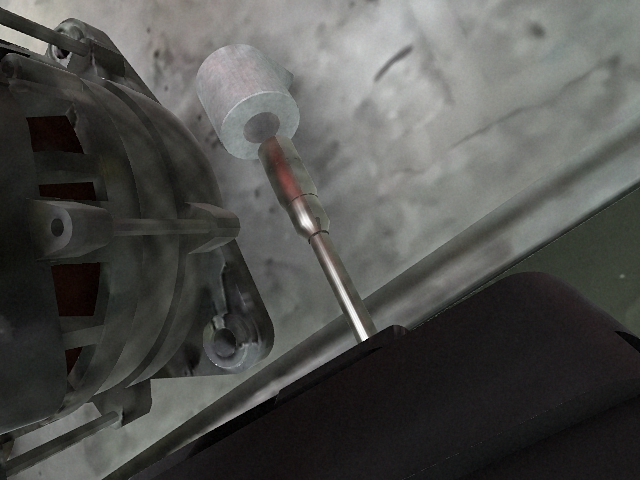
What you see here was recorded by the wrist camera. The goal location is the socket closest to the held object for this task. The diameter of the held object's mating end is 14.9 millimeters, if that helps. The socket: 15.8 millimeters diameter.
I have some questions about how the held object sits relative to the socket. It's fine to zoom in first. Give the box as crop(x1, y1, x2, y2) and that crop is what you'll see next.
crop(140, 70, 320, 250)
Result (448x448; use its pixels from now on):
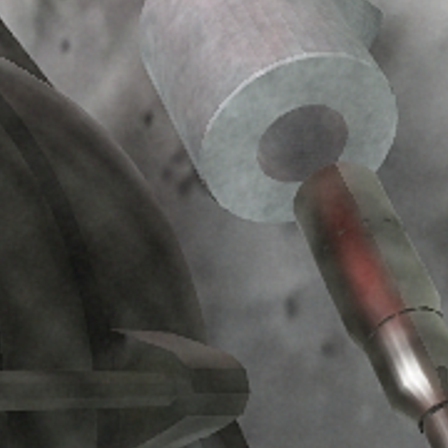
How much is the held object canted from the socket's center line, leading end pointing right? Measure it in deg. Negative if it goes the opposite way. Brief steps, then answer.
Leading end at (334, 194)
30 mm back along its center line: (403, 335)
If it were straight, that would be at (413, 330)
The difference has a component of 10.6 px left
At about 6.8 px/mm, that's 10.6 / 6.8 = 1.6 mm
Its rear end leans asin(1.6 / 30) = 3° that way, so its leading end points right
=> 3
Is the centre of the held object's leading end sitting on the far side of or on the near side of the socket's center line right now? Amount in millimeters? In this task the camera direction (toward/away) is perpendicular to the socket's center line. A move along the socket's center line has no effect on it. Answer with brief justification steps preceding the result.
Leading end at (334, 194), socket at (303, 145)
Gap along the axis ≈ 10.1 mm
Pushed straight in, it lands at (310, 153)
Its miss has a component of 10.9 px to the far side
Scale that way ≈ 4.4 px/mm
Offset = 10.9 / 4.4 = 2.5 mm
=> 2.5 mm to the far side
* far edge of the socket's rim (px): (320, 174)
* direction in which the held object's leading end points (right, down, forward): [-0.39, -0.79, 0.47]
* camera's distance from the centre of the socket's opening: 18.4 cm
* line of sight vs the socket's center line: 46°
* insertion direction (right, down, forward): [-0.44, -0.77, 0.47]
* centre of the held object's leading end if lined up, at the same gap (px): (327, 186)
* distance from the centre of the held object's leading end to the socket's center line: 2.5 mm
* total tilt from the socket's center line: 3°
